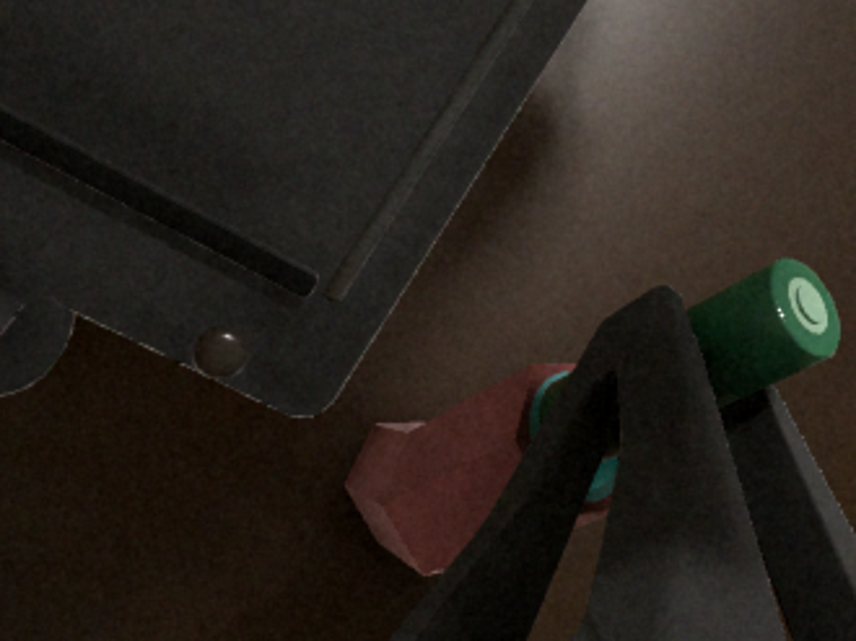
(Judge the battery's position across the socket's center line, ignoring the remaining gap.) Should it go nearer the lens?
No
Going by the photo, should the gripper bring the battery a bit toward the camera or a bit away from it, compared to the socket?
A bit away from the camera, 3 mm.
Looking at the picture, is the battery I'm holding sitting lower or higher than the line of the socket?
higher
